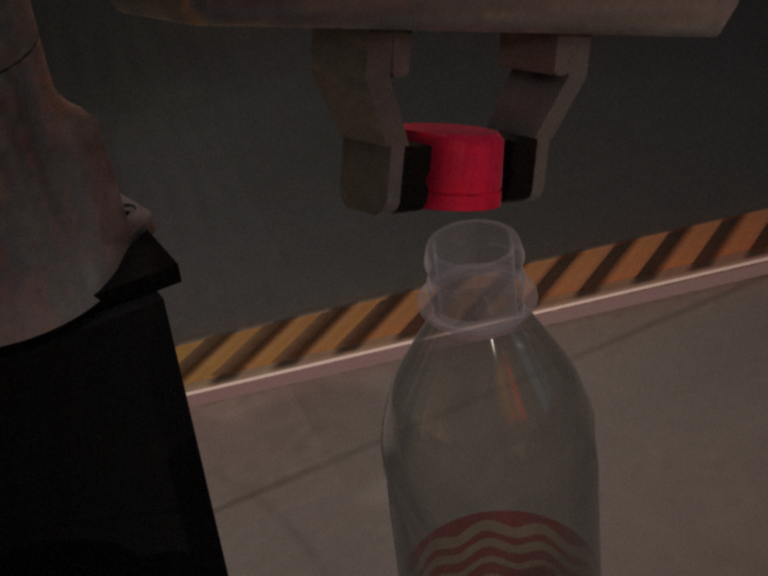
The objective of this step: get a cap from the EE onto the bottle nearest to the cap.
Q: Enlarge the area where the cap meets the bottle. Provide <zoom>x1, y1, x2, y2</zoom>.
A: <zoom>310, 50, 600, 340</zoom>
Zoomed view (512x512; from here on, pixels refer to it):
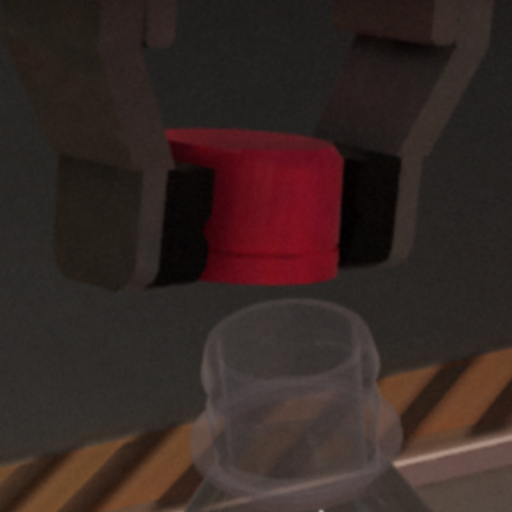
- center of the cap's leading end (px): [234, 267]
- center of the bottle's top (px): [287, 341]
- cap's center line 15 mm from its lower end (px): [240, 167]
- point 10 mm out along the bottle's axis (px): [283, 284]
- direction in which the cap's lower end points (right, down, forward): [-0.06, 0.97, 0.22]
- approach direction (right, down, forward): [0.10, 0.83, 0.55]
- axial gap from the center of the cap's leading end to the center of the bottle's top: 11.3 mm
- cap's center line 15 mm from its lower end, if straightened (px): [225, 179]
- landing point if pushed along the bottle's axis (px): [240, 330]

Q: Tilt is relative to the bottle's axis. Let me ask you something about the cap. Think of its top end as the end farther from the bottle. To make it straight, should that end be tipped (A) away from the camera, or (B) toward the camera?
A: B

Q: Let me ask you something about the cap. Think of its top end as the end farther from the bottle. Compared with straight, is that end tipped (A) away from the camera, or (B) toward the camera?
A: A

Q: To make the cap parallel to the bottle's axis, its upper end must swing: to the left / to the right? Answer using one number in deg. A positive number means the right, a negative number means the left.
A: -8.9

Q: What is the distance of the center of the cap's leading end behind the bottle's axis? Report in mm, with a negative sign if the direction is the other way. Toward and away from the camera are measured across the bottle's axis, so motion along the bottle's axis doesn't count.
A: 4.3

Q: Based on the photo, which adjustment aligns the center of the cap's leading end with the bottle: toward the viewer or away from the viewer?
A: toward
